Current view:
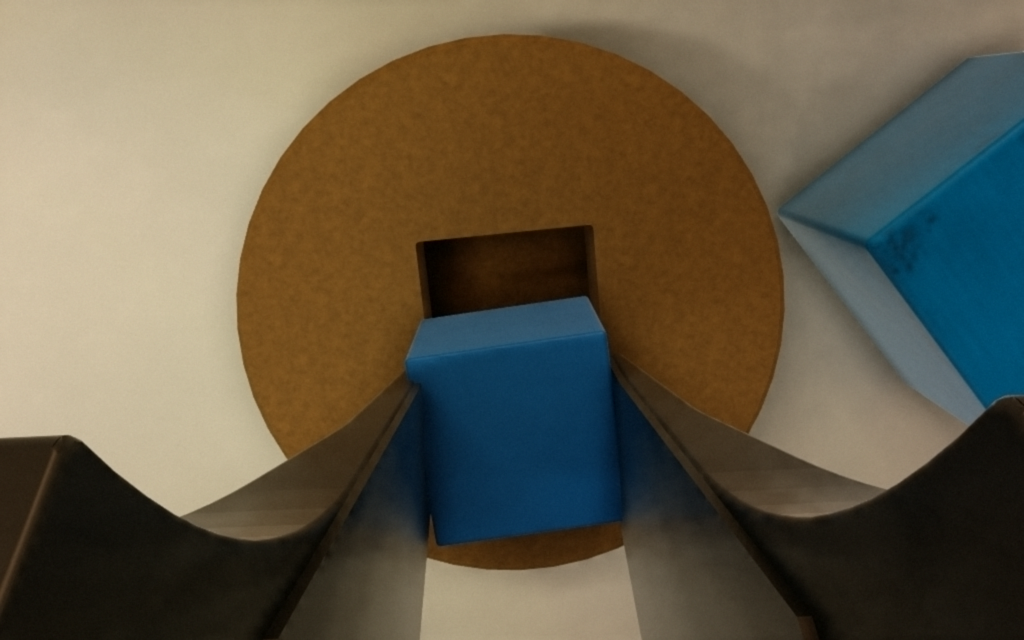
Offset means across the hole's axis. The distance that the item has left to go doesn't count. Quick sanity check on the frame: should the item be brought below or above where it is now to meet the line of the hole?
Above

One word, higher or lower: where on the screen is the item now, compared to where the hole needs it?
lower

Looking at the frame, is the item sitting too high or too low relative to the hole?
Too low

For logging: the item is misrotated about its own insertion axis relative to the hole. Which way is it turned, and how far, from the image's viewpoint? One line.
counterclockwise 3 degrees

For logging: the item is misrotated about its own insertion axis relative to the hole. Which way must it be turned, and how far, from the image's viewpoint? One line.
clockwise 3 degrees

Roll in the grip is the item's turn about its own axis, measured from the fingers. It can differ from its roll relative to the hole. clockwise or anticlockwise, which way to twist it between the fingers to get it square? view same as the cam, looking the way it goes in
clockwise

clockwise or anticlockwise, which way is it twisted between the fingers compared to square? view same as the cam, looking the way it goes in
anticlockwise

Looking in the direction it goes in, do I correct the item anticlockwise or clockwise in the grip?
clockwise
